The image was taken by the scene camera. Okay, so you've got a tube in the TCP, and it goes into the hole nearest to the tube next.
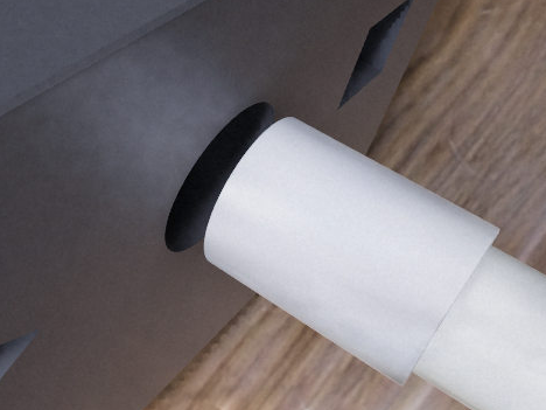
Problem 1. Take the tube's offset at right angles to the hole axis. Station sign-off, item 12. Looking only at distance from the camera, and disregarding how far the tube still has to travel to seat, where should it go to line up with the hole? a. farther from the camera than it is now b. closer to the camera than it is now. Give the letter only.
b
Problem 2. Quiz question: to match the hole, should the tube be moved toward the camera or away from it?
Toward it
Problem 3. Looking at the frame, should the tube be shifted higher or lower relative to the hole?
Lower
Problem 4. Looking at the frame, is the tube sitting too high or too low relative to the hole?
Too high
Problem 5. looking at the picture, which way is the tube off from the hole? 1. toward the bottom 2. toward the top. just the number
2
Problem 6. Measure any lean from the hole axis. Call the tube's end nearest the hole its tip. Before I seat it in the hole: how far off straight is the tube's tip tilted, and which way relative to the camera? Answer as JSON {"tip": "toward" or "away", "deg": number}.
{"tip": "away", "deg": 2}
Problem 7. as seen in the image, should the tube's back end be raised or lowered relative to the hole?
it should be lowered.
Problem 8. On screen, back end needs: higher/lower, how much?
Lower, 3°
